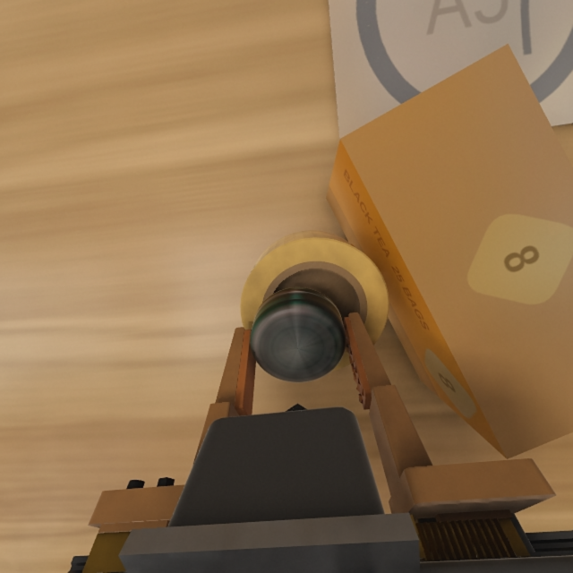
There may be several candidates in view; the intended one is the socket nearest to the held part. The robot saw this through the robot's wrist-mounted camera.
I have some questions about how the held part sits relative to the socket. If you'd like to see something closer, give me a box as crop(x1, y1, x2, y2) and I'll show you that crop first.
crop(160, 130, 410, 380)
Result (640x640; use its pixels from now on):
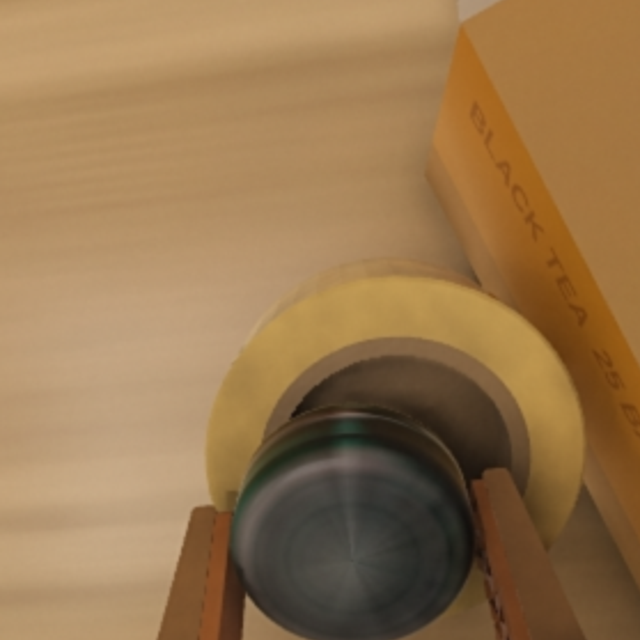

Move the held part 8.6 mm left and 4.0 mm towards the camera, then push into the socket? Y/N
No. That move goes the wrong way. Tilt the held part's rear end 4° towards the camera, pivoting on its leading end. Move the held part 8.6 mm right and 4.0 mm towards the camera. Then push it straight in.
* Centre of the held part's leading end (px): [352, 504]
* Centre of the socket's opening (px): [394, 468]
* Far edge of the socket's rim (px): [405, 568]
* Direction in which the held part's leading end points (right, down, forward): [0.02, -0.40, 0.92]
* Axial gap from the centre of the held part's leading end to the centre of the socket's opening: 4.9 mm
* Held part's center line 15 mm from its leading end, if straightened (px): [354, 549]
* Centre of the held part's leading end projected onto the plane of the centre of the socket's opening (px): [351, 492]
